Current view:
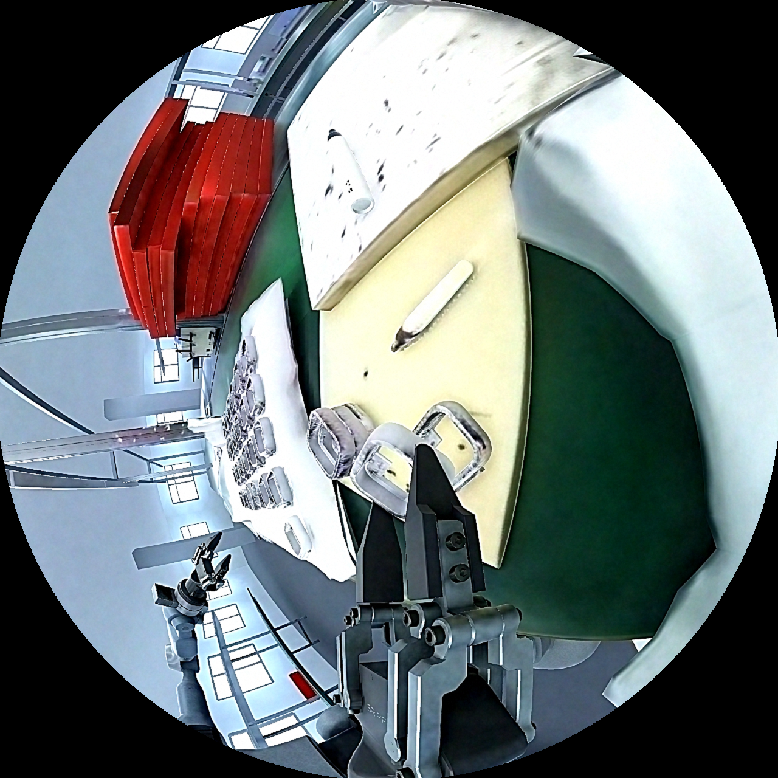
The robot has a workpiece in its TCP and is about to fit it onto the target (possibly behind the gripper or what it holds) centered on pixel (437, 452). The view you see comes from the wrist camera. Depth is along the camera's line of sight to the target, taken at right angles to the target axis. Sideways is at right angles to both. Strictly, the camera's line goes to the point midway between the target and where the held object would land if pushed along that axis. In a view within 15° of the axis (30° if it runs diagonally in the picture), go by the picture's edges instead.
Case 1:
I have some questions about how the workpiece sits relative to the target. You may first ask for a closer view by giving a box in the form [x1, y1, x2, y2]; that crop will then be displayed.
[290, 350, 520, 580]
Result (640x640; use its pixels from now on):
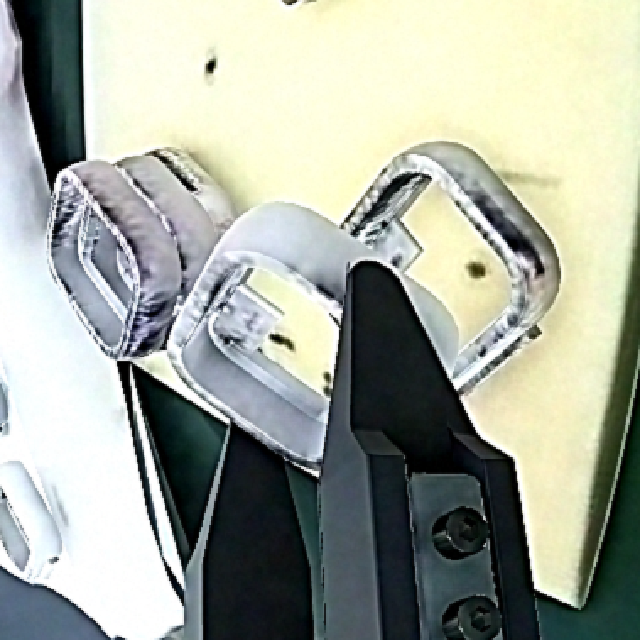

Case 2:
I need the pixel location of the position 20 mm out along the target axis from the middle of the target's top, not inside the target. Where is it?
(342, 315)

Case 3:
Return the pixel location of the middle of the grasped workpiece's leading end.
(315, 330)

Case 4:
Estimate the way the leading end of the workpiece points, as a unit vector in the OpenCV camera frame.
[0.47, -0.46, 0.75]

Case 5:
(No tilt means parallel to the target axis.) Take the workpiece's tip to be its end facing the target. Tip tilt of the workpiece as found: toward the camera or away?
As found, the tip is tilted 2° away from the camera.

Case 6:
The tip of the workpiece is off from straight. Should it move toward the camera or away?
toward

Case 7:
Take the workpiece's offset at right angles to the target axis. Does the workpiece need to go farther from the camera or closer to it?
Closer to the camera, by 2 mm.

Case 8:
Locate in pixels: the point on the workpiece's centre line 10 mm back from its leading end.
(288, 369)

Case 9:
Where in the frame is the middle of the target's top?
(410, 285)

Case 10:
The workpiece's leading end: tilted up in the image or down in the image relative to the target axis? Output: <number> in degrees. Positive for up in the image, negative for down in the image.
26

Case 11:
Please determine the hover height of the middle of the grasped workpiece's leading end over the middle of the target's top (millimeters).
26 mm

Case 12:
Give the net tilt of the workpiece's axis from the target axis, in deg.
26°
